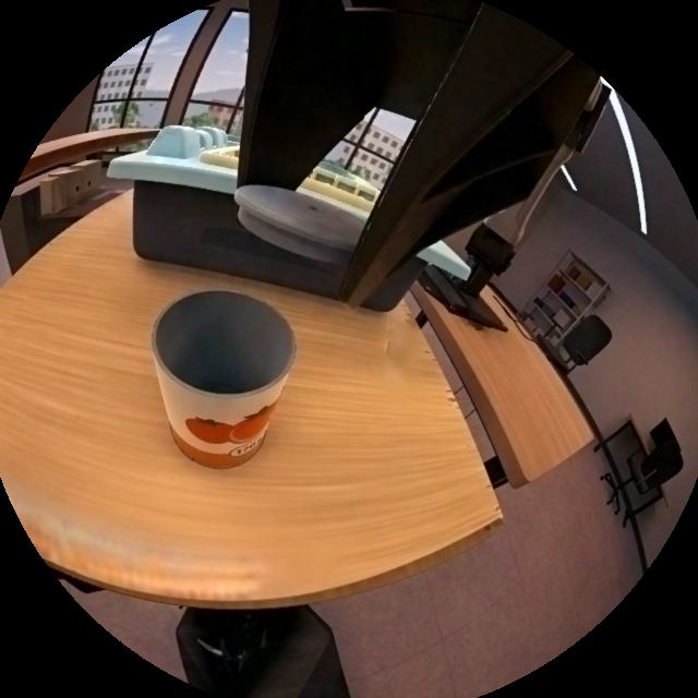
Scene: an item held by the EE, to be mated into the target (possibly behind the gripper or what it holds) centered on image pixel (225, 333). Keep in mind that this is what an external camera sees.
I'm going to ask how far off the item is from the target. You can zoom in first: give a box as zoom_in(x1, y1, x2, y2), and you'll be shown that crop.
zoom_in(60, 150, 440, 530)
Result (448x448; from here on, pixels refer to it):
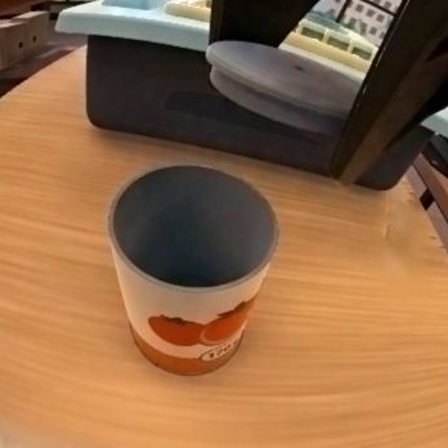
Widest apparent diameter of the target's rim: 162 px
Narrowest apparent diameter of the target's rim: 121 px
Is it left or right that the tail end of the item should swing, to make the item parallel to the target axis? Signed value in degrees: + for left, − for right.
0
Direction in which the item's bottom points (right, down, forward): [-0.42, 0.69, 0.59]
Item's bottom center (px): [289, 94]
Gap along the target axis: 29.2 mm
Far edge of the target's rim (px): [211, 168]
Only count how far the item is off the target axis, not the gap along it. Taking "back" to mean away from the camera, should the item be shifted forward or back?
forward
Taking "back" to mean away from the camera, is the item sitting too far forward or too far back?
too far back
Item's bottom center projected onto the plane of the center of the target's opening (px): [257, 182]
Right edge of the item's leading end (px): [361, 121]
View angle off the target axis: 46°
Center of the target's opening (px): [195, 215]
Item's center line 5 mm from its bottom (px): [296, 77]
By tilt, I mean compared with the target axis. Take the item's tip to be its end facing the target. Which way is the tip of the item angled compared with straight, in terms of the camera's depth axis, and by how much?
Toward the camera, 2°
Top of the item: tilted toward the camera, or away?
Away
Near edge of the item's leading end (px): [288, 125]
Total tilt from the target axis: 2°
